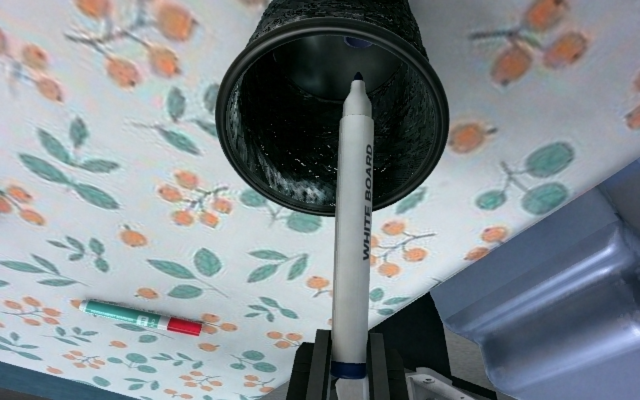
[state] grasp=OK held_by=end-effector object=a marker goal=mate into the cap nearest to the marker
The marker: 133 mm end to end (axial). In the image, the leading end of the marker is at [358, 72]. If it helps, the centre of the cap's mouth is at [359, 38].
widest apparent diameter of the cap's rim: 28 px
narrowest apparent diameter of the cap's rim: 17 px
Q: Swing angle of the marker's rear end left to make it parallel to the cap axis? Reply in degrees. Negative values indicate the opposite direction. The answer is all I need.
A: 0
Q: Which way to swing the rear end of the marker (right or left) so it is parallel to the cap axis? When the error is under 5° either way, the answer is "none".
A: none
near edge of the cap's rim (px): [360, 29]
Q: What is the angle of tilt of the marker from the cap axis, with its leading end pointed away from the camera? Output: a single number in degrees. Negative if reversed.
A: +3
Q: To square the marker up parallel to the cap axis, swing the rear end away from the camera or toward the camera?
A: away
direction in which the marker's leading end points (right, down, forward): [0.06, -0.96, 0.28]
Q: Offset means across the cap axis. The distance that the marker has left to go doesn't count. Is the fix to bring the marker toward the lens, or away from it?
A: Away from the lens, 3 mm.
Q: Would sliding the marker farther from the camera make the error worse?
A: No
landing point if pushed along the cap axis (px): [359, 34]
